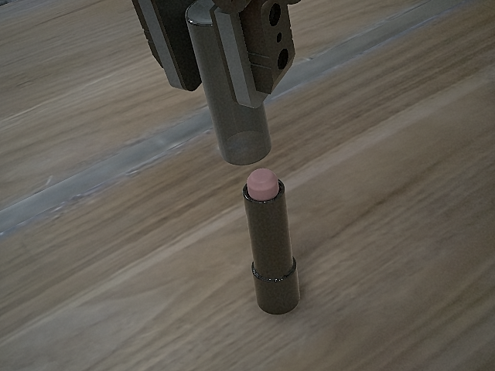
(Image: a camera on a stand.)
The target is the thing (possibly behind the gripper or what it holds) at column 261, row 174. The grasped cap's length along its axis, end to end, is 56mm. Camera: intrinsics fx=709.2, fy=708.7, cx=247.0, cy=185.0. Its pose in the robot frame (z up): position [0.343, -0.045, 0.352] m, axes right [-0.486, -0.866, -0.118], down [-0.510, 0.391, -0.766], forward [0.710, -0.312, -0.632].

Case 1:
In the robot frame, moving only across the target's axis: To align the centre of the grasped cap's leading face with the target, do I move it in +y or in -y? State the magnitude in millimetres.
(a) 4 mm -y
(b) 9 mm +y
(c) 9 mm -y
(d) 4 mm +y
a
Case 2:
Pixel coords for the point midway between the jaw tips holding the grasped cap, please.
[223, 63]
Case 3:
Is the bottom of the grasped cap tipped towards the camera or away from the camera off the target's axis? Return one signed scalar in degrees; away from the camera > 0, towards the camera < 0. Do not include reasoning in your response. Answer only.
5
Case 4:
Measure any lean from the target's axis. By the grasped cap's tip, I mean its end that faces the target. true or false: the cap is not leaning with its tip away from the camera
false
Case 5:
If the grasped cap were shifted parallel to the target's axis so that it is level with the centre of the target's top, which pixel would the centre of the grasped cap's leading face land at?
[250, 177]
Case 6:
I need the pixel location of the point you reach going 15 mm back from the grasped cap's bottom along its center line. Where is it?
[238, 114]
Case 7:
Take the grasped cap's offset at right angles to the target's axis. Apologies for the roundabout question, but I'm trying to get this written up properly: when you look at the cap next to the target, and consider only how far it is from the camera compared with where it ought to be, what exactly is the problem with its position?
It's too close to the camera
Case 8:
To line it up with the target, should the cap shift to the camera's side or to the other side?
the other side
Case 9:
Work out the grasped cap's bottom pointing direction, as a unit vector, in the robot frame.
[0.05, -0.09, -1.00]
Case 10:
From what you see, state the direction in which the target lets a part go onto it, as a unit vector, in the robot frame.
[0.00, 0.00, -1.00]
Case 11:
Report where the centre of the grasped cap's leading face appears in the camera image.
[246, 147]
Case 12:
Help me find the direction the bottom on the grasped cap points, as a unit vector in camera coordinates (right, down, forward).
[0.17, 0.70, 0.69]
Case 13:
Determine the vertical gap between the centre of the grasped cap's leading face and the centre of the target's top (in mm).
14 mm
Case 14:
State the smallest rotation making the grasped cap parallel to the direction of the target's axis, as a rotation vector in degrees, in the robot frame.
[5, 3, 0]
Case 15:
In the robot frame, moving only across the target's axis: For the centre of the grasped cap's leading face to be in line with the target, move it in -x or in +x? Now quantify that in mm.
-x, 1 mm
